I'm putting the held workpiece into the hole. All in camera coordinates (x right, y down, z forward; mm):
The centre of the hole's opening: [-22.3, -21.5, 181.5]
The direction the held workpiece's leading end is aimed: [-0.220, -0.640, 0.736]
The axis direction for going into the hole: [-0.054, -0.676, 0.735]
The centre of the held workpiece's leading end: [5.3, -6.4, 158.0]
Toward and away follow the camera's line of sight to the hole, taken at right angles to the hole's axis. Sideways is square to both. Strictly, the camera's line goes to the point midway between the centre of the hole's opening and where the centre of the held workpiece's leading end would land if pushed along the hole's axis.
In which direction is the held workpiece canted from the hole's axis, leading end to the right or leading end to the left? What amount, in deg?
left, 10 degrees

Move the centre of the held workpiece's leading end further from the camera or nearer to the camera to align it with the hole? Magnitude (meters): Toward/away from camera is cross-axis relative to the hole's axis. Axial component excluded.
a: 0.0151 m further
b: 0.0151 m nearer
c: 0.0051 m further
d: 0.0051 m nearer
c

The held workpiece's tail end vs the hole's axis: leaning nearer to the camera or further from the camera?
nearer

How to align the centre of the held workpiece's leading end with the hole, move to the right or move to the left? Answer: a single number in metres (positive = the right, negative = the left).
-0.0260
